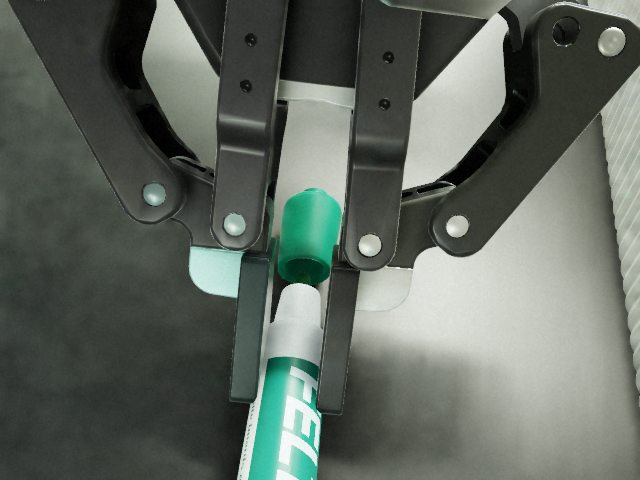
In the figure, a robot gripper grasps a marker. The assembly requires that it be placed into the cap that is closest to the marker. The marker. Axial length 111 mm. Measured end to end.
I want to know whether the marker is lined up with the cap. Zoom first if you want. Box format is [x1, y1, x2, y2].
[170, 180, 380, 390]
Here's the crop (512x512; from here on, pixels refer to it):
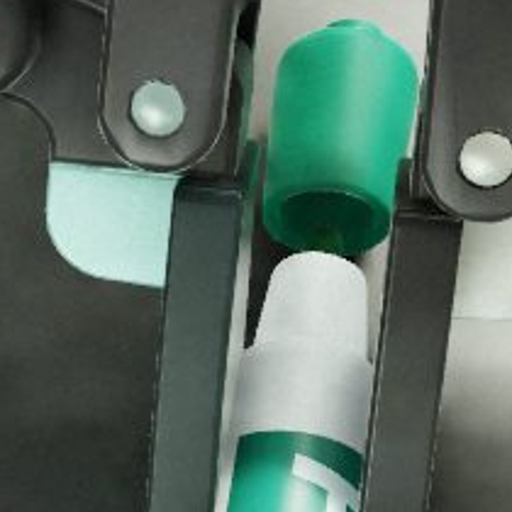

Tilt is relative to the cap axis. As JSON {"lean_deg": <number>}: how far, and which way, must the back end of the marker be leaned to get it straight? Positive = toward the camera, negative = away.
{"lean_deg": -5}

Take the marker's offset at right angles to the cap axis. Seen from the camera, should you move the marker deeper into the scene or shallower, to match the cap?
Deeper

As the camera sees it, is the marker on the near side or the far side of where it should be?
the near side
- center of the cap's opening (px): (325, 222)
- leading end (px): (325, 232)
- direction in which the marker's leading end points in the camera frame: [0.08, -0.75, 0.66]
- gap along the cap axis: 2.4 mm
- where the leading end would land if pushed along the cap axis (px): (328, 215)
